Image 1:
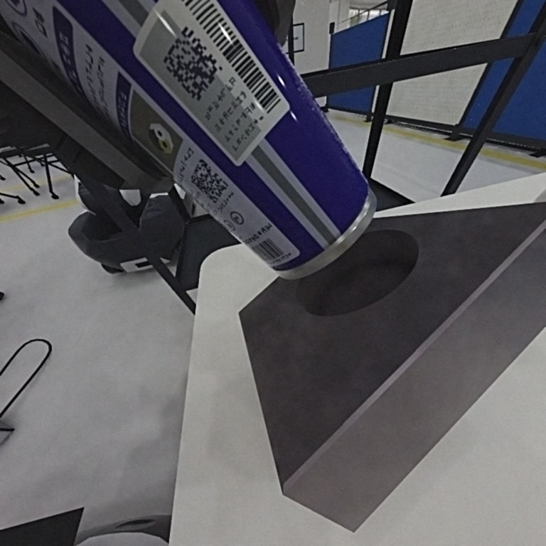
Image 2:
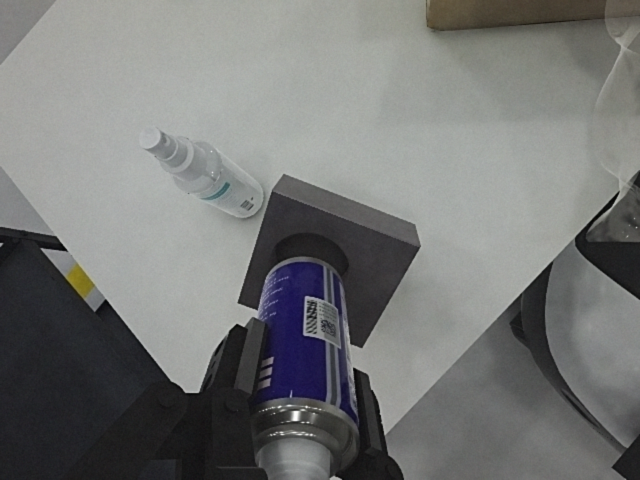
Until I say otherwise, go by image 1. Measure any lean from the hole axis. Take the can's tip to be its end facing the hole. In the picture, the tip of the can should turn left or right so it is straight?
left

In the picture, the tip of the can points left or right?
right

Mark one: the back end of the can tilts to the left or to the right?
left

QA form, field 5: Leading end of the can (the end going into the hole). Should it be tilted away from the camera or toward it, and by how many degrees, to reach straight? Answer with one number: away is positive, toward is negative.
-4°

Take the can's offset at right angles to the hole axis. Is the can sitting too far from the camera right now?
Yes

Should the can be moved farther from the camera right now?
No

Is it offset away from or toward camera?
Away

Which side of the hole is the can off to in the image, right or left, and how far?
Left, 1.6 mm

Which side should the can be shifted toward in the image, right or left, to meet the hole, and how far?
Right, 1.6 mm

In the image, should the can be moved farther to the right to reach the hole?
Yes
